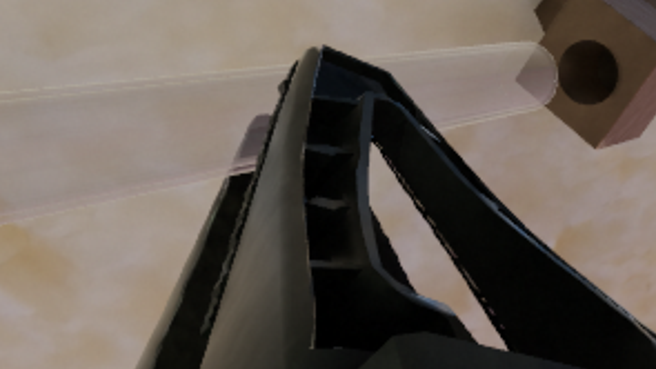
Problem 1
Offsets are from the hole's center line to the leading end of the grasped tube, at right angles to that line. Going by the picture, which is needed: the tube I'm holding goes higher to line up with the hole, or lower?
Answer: lower

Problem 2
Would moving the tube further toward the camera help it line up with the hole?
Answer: Yes

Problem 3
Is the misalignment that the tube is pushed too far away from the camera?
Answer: Yes

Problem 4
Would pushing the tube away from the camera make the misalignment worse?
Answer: Yes
